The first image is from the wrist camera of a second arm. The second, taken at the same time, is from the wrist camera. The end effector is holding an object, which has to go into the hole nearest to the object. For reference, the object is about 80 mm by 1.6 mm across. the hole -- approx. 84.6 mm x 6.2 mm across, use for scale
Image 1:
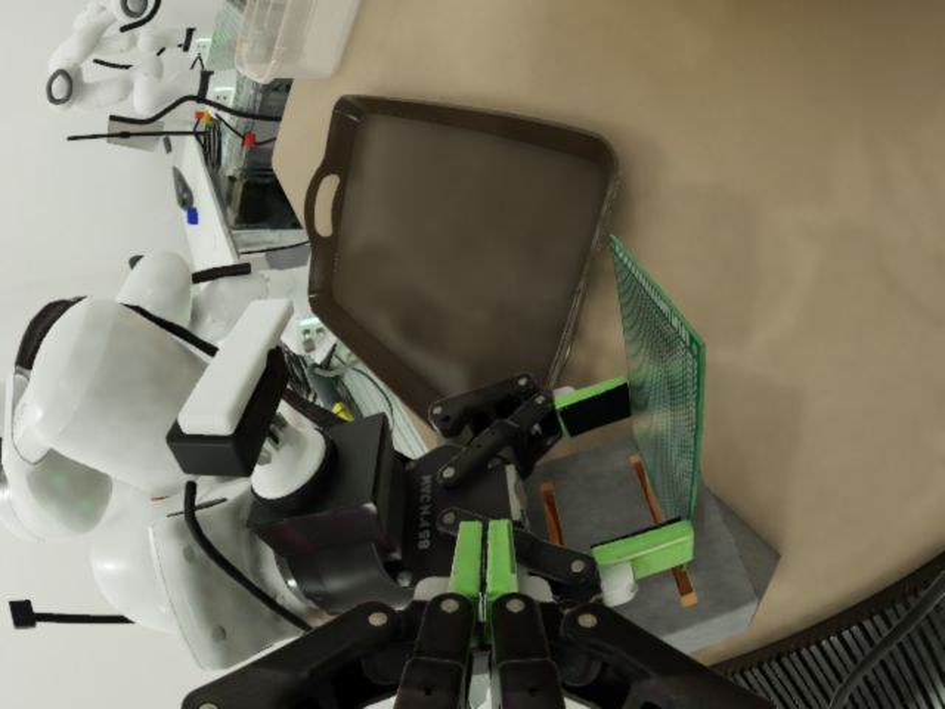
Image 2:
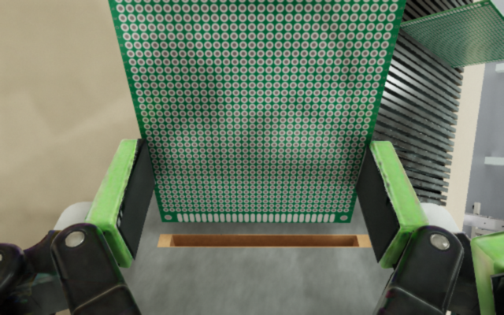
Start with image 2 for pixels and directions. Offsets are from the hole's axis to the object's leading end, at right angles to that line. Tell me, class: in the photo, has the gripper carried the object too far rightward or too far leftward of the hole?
It has carried it too far leftward.

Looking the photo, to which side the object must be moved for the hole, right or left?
Right

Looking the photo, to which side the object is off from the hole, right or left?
Left

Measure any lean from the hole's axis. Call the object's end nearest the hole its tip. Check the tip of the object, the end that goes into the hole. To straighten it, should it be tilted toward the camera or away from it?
Away from it
